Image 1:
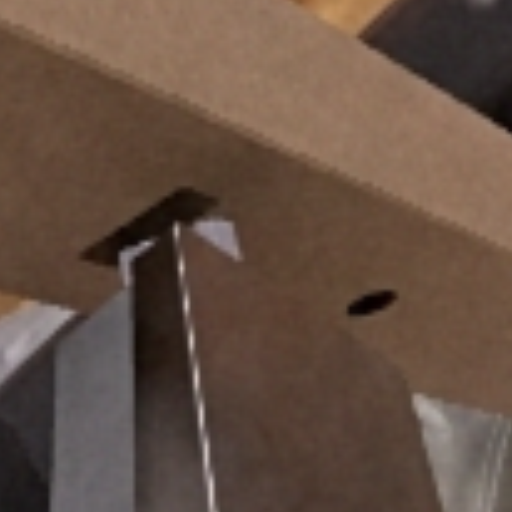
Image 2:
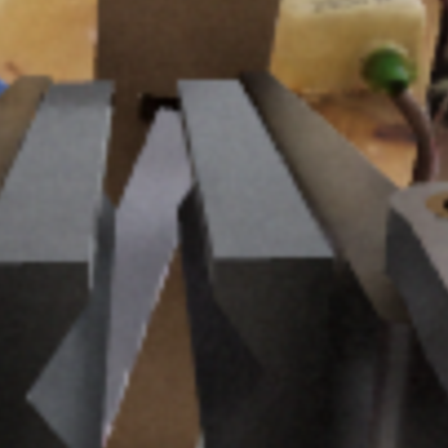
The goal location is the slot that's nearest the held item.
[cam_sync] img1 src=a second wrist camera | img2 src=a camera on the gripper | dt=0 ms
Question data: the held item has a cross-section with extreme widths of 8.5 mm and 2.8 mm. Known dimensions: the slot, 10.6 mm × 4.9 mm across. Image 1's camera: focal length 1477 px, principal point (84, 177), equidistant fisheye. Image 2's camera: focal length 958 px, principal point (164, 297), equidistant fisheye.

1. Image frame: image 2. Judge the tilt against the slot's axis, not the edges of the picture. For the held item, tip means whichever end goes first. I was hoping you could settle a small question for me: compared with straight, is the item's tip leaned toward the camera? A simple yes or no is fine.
Yes
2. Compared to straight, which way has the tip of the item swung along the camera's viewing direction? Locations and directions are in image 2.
Toward the camera
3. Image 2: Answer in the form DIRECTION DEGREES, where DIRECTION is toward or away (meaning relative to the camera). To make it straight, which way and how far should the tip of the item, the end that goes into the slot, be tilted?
away 9.7
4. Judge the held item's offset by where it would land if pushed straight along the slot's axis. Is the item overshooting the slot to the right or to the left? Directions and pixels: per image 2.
right
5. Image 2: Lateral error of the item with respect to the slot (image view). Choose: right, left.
Right
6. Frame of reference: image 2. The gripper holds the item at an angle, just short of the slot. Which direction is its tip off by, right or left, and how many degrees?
Right, 12.1 degrees
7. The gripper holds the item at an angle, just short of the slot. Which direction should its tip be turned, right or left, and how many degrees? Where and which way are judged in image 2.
Left, 12.1 degrees
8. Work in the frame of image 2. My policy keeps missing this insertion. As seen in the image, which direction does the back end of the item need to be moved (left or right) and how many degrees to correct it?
Right, 12.1 degrees
